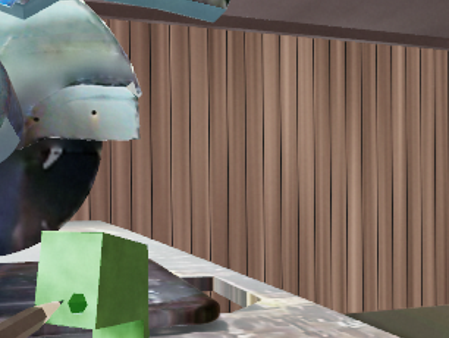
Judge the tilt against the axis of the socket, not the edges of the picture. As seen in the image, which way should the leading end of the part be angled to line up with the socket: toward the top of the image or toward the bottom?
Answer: bottom
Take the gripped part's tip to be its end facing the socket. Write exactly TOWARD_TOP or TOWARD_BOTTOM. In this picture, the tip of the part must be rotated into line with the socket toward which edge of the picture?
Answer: TOWARD_BOTTOM
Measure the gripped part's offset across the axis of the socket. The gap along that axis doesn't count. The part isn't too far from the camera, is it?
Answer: Yes, it is.
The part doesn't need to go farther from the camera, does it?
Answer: No, it doesn't.
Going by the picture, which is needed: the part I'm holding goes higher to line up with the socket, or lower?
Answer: lower
